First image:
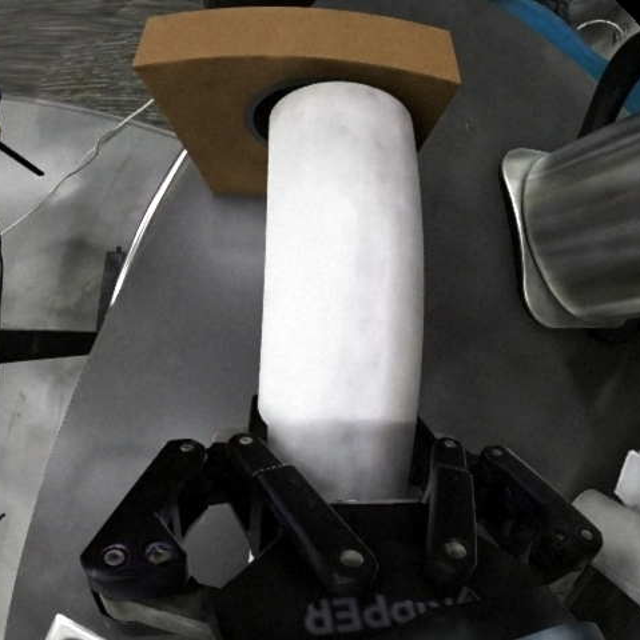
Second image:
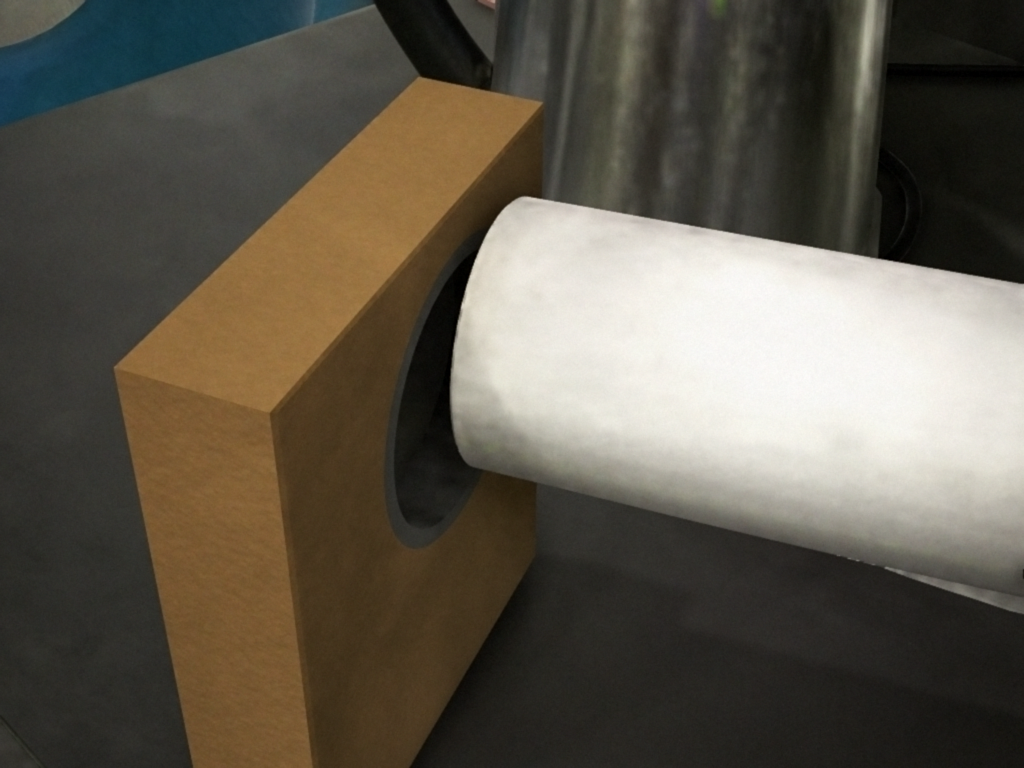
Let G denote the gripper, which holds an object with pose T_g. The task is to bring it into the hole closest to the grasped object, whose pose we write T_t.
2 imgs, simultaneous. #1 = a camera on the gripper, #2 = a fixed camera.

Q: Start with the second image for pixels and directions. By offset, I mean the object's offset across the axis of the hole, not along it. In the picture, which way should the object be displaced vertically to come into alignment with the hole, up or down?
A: Down

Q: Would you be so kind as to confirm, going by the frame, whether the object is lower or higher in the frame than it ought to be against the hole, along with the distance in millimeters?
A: Higher, 15.6 mm

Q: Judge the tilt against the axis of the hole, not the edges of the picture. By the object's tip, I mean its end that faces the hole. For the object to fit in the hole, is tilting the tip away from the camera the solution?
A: Yes

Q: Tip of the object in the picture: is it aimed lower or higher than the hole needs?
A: lower

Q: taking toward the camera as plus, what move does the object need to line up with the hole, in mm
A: -3.3 mm

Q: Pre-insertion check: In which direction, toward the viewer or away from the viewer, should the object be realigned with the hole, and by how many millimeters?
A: Away from the viewer, 3.3 mm

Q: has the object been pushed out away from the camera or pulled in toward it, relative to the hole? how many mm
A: pulled in toward the camera, 3.3 mm
